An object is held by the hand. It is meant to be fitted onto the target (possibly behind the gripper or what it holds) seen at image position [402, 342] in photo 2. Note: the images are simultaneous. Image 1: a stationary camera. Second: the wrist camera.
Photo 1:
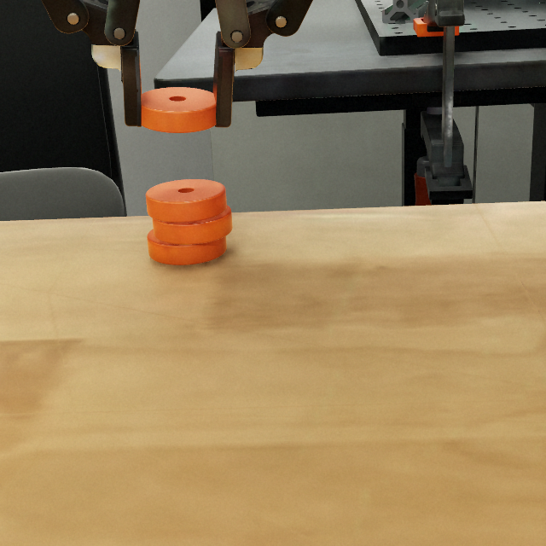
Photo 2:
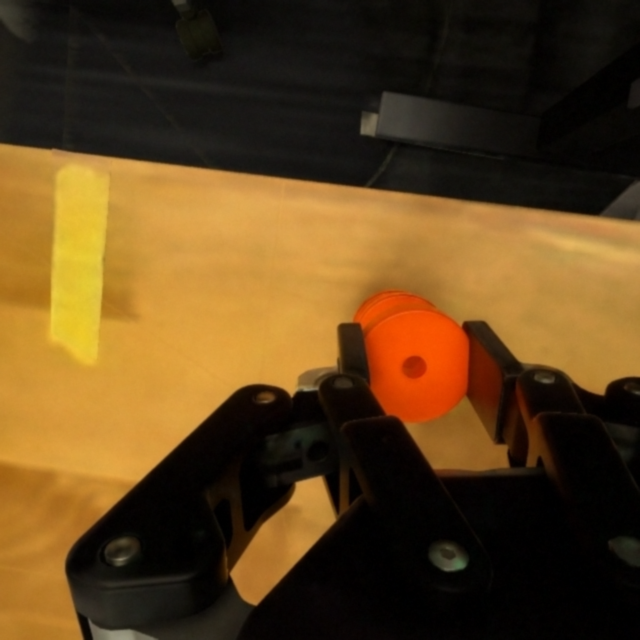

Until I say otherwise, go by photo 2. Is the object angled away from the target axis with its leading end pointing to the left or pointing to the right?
Left
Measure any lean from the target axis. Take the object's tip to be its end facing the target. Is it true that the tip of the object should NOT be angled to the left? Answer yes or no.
yes
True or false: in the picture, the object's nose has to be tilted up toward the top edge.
False
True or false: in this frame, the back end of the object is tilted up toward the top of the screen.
False
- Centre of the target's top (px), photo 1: [185, 189]
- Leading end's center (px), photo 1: [178, 120]
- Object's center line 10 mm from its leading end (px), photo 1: [178, 99]
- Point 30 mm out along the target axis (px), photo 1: [180, 125]
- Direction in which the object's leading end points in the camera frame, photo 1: [-0.03, 0.88, 0.47]
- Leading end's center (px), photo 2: [410, 357]
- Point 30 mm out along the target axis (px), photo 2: [410, 357]
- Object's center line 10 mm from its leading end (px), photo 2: [415, 367]
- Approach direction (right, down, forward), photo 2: [0.06, -0.13, 0.99]
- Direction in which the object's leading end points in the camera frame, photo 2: [0.00, -0.24, 0.97]
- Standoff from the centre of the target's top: 3.22 cm
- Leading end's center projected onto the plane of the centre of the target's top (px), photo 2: [401, 341]
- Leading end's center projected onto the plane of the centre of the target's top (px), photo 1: [184, 189]
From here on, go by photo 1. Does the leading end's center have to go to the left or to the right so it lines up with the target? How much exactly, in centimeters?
Right, 0.04 cm
